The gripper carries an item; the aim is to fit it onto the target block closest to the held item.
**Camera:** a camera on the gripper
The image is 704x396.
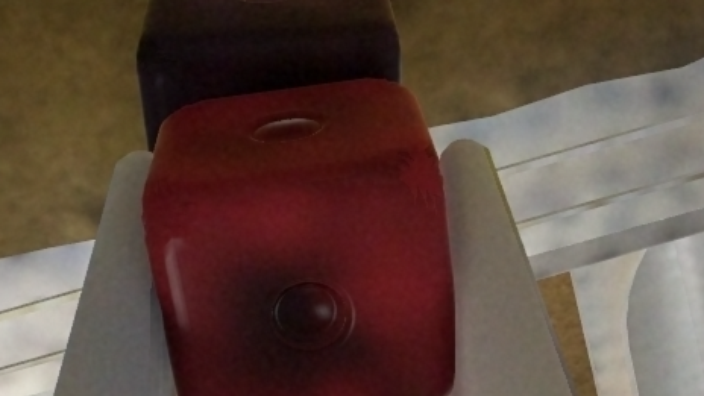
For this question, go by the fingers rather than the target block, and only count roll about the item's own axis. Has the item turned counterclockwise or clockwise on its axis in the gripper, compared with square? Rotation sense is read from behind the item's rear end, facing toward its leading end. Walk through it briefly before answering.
Across its leading end, its midline runs from (184, 213) to (419, 181)
Square in the fingers, that would run from (183, 202) to (419, 193)
So it's rolled about 6° counterclockwise
Answer: counterclockwise
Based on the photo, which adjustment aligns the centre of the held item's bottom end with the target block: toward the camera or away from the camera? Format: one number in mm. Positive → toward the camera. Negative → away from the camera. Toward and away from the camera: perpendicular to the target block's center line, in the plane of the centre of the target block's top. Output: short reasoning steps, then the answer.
Leading end at (301, 197), target block at (273, 158)
Gap along the axis ≈ 4.3 mm
Pushed straight on, it lands at (301, 181)
Its miss has a component of 23.7 px away from the camera
Scale that way ≈ 6.27 px/mm
Offset = 23.7 / 6.27 = 3.8 mm
Answer: 3.8
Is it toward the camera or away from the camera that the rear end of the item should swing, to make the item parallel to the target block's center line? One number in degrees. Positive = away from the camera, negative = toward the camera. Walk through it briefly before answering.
Leading end at (301, 197)
30 mm back along its center line: (308, 304)
If it were straight, that would be at (306, 333)
The difference has a component of 27.4 px toward the camera
At about 7.12 px/mm, that's 27.4 / 7.12 = 3.8 mm
Its rear end leans asin(3.8 / 30) = 7° that way, so its leading end points away from the camera
Answer: 7
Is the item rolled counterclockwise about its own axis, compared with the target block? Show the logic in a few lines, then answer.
Across its leading end, its midline runs from (184, 213) to (419, 181)
Matched to the target block, that would run from (183, 204) to (419, 190)
So it's rolled about 5° counterclockwise
Answer: yes
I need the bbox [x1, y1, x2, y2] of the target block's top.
[136, 38, 396, 266]
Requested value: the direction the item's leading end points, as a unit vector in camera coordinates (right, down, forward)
[-0.04, -0.39, 0.92]
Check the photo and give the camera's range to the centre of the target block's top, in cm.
15.6 cm
